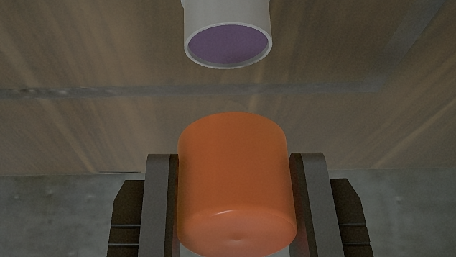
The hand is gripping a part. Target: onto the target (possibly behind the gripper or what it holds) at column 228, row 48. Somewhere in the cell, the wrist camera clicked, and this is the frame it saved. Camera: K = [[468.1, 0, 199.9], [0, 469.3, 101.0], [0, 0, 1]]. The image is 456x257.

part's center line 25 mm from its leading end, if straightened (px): [236, 248]

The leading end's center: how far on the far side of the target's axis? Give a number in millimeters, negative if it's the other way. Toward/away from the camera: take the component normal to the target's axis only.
-2

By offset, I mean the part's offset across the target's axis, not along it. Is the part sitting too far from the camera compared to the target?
No

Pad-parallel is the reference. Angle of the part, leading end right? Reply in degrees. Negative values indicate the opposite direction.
-0.4
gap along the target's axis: 30 mm
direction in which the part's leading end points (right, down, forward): [-0.01, -0.76, 0.65]
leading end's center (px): [231, 145]

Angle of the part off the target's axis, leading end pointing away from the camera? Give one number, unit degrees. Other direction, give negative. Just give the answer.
+15.3

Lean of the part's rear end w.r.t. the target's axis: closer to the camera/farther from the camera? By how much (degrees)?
closer, 15.3 degrees
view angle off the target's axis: 58.7 degrees
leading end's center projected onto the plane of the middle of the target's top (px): [226, 44]
